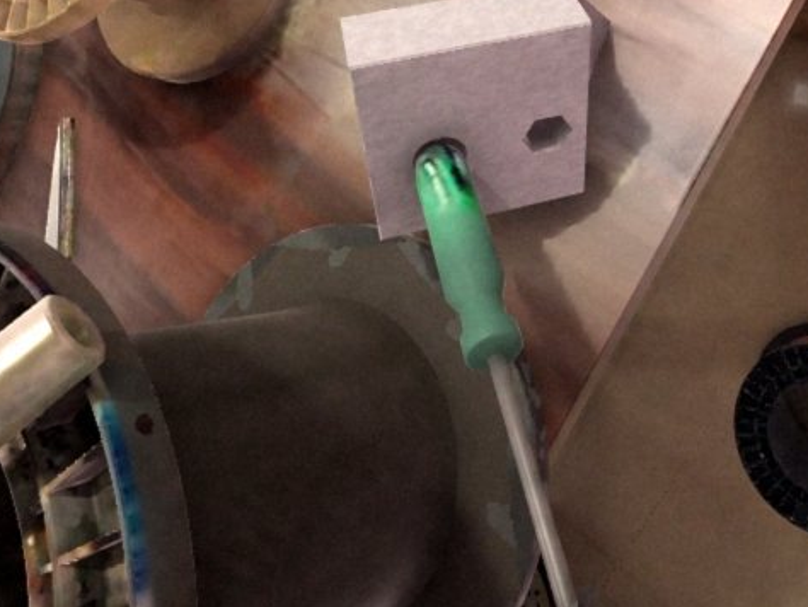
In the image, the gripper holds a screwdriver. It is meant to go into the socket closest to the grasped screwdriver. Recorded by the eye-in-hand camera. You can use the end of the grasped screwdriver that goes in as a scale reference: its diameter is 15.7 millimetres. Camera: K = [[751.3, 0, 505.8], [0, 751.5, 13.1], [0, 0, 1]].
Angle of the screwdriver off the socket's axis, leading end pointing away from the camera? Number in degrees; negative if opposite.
1
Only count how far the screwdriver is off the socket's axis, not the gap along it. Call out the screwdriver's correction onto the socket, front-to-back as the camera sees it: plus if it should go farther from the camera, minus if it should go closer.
+3.0 mm
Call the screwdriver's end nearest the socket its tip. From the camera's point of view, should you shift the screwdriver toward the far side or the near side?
The far side
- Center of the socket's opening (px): [440, 158]
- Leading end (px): [437, 157]
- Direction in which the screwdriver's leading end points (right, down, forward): [-0.28, -0.52, 0.81]
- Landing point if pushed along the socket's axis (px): [436, 152]
